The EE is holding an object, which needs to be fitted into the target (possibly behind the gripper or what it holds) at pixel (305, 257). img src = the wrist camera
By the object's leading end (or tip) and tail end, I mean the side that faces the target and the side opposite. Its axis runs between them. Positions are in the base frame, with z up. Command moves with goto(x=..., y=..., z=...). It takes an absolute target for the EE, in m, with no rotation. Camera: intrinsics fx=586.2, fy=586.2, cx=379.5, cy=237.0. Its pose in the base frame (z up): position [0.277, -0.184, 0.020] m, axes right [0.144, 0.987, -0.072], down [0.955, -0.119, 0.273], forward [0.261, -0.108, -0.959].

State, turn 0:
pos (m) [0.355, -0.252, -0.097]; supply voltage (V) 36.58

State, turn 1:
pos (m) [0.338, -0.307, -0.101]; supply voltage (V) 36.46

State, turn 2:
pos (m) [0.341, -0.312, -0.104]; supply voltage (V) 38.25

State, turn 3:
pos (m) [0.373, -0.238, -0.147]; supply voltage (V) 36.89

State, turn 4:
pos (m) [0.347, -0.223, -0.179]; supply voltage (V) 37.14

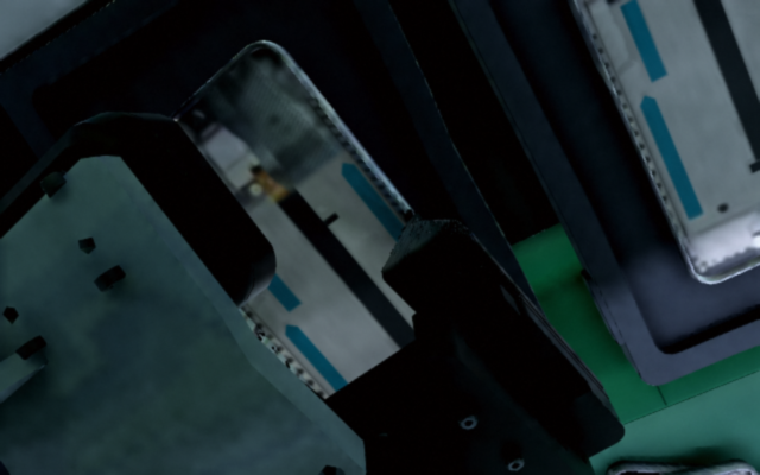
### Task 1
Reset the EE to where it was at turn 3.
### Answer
goto(x=0.373, y=-0.238, z=-0.147)
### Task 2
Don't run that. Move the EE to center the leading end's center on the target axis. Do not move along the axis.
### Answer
goto(x=0.346, y=-0.245, z=-0.179)
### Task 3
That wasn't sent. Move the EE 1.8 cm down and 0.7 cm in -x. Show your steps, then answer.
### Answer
Now at [0.347, -0.223, -0.179]
Move by [-0.007, 0.000, -0.018]
x: 0.347 - 0.007 = 0.340
y: -0.223 + 0.000 = -0.223
z: -0.179 - 0.018 = -0.197
=> goto(x=0.340, y=-0.223, z=-0.197)
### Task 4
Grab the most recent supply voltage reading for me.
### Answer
37.14 V
